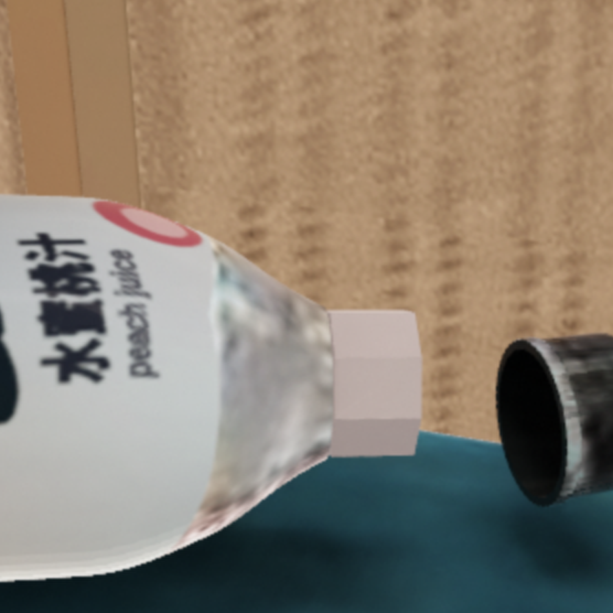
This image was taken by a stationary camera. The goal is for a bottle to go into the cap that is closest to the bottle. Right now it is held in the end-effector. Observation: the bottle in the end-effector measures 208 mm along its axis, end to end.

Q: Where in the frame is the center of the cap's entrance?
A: (529, 423)
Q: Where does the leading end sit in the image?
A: (410, 381)
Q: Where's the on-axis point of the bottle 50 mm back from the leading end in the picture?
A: (134, 385)
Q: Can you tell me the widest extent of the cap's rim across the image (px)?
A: 149 px
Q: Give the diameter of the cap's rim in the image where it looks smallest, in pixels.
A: 59 px
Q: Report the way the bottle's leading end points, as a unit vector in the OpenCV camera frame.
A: [0.98, -0.02, 0.19]
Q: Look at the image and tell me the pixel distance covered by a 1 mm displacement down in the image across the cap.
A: 5.1
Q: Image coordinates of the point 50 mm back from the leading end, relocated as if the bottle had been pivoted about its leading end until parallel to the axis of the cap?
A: (142, 421)
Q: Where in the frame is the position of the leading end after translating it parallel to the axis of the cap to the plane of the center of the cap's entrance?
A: (538, 362)
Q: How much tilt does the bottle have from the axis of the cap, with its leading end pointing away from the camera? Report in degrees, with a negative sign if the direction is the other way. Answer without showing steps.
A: -10
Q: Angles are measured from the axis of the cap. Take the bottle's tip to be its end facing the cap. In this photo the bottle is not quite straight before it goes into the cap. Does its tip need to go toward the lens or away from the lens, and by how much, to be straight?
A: Away from the lens, 10°
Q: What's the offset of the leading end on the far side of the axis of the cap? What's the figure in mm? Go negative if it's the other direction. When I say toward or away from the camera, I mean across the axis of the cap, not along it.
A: -8.5
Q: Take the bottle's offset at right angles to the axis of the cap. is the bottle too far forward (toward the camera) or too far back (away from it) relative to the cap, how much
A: too far forward, 8.5 mm
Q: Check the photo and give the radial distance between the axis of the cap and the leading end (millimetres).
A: 14.1 mm
